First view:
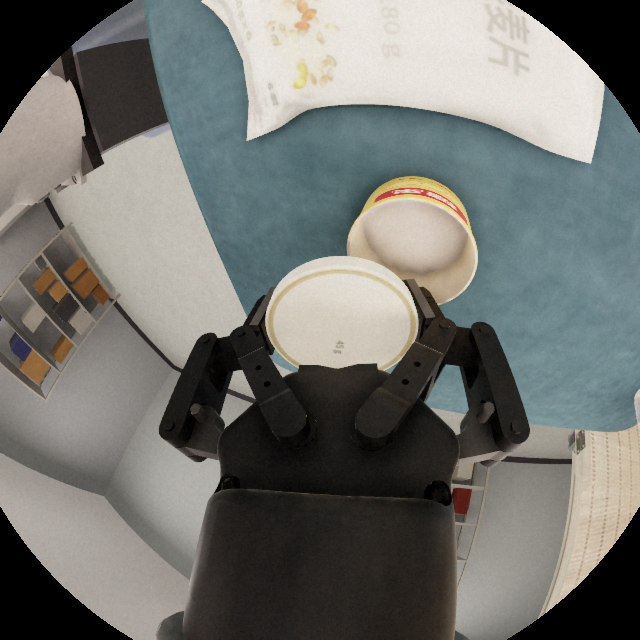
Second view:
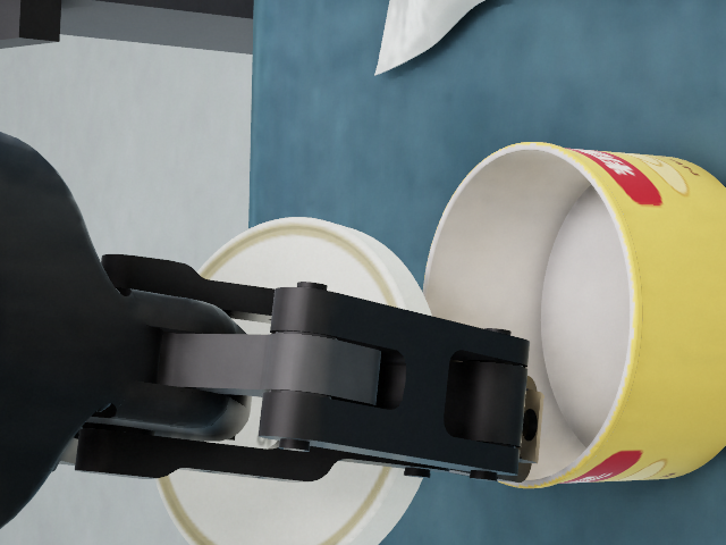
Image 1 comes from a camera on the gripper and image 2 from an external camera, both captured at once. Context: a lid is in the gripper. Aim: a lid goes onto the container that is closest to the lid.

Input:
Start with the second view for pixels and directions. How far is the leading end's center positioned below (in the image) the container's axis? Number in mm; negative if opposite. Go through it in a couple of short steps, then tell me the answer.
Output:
Leading end at [301, 400], container at [519, 314]
Gap along the axis ≈ 34.5 mm
Pushed straight on, it lands at [434, 399]
Its miss has a component of 84.8 px down in the image
Scale that way ≈ 4.69 px/mm
Offset = 84.8 / 4.69 = 18.1 mm
Answer: 18.1
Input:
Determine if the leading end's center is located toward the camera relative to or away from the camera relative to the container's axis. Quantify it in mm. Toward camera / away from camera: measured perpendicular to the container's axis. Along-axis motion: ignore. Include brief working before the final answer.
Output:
The second view: leading end at [301, 400], container at [519, 314]
The first view: leading end at [341, 322], container at [411, 260]
Let g be the gap along the axis, d the offset away from the second view's camera, and s the offset downward in the second view
s ≈ 18.1 mm
In the second view it looks 45.4 mm out along the axis: 0.79 g + 0.62 d - 0.02 s = 45.4
In the first view it looks -29.4 mm across the axis (right is positive): -1.0 d + 0.04 s = -29.4
Solving: g = 34.3 mm, d = 30.1 mm
Answer: away, 30.1 mm
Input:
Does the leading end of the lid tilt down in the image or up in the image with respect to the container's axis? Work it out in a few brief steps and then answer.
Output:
Leading end at [301, 400]
10 mm back along its center line: [268, 394]
If it were straight, that would be at [260, 401]
The difference has a component of 6.7 px up in the image
At about 4.85 px/mm, that's 6.7 / 4.85 = 1.4 mm
Its rear end leans asin(1.4 / 10) = 8° that way, so its leading end points down in the image
Answer: down
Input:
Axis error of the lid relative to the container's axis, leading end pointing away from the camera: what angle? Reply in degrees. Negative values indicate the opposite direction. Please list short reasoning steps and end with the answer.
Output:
If it were straight, the lid would be seen about 58° from end-on
It's seen about 43° from end-on
Its rear end leans 58 - 43 = 15° toward the camera, so its leading end points away from the camera
Answer: 15
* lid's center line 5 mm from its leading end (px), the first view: [341, 328]
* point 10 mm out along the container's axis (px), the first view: [409, 272]
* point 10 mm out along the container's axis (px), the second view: [480, 314]
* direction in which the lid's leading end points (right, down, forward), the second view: [0.64, 0.17, 0.75]
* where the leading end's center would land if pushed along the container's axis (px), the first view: [358, 279]
